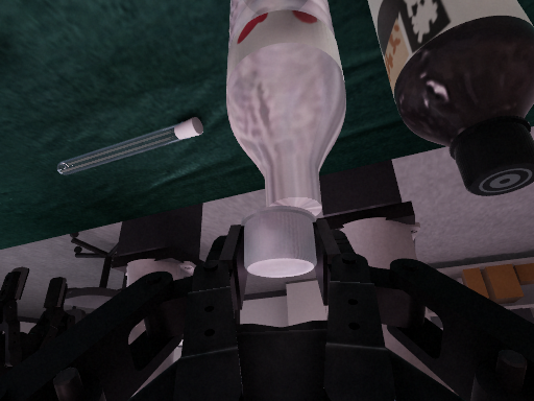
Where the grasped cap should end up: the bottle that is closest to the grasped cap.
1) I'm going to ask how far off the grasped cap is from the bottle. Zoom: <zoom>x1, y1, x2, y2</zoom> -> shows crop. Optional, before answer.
<zoom>200, 150, 340, 290</zoom>
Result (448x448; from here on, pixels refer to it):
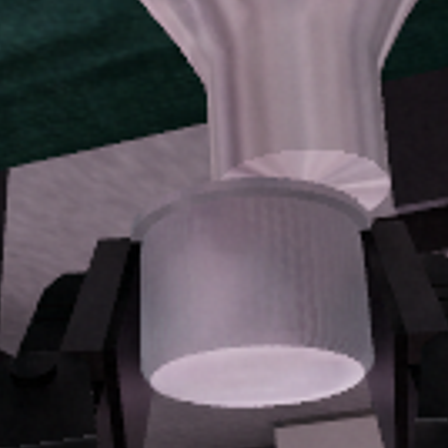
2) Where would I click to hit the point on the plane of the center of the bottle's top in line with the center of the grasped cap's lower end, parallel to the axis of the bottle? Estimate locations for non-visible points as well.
(248, 196)
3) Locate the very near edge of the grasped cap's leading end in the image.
(243, 176)
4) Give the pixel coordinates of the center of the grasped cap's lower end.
(250, 230)
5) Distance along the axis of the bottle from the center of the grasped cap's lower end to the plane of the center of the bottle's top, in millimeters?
5.5 mm
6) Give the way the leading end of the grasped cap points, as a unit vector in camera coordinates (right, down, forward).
[-0.03, -0.88, 0.46]
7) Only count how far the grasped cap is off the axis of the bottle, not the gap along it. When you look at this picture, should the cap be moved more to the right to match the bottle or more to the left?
right
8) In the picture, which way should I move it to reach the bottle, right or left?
right
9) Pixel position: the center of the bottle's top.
(301, 193)
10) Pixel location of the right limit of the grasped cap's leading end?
(370, 223)
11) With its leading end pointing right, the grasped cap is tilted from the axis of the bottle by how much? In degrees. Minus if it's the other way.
0
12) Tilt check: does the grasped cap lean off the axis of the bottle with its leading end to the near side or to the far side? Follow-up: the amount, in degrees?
0°
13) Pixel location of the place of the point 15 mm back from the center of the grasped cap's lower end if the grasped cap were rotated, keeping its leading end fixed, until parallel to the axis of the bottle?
(255, 329)
